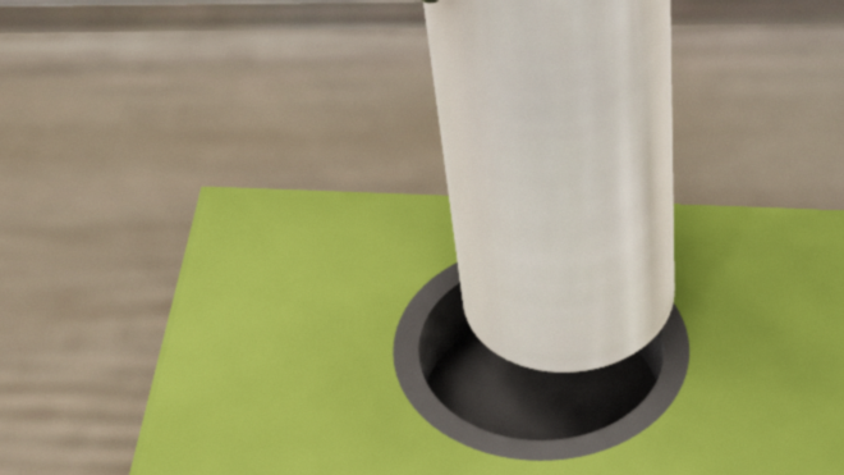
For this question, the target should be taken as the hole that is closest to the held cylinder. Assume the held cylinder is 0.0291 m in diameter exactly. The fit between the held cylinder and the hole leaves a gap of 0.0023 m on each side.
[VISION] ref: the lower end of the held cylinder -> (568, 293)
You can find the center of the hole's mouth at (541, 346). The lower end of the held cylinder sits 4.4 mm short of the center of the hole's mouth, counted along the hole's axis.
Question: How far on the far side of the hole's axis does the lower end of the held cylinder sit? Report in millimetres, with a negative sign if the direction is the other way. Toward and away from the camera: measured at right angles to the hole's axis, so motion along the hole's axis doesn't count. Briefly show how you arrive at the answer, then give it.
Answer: Lower end at (568, 293), hole at (541, 346)
Gap along the axis ≈ 4.4 mm
Pushed straight in, it lands at (568, 315)
Its miss has a component of 30.8 px to the far side
Scale that way ≈ 5.27 px/mm
Offset = 30.8 / 5.27 = 5.8 mm
So: 5.8

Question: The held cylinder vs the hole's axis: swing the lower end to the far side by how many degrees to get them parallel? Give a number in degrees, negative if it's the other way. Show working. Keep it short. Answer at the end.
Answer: If it were straight, the held cylinder would be seen about 44° from end-on
It's seen about 44° from end-on
Its tail end leans 44 - 44 = 0°
So: 0

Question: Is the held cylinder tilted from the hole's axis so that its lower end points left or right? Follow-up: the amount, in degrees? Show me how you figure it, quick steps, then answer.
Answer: Lower end at (568, 293)
30 mm back along its center line: (556, 129)
If it were straight, that would be at (570, 127)
The difference has a component of 13.6 px left
At about 7.92 px/mm, that's 13.6 / 7.92 = 1.7 mm
Its tail end leans asin(1.7 / 30) = 3° that way, so its lower end points right
So: 3° right

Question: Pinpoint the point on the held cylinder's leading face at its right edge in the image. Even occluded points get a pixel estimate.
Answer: (674, 289)

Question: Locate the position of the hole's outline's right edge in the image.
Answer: (664, 346)

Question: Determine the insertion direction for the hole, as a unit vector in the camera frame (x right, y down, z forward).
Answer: [-0.02, 0.67, 0.74]

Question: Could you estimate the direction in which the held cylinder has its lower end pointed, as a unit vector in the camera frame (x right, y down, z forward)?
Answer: [0.04, 0.66, 0.75]

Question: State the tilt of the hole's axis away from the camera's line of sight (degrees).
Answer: 43

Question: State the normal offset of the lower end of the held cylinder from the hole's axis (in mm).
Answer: 6.9
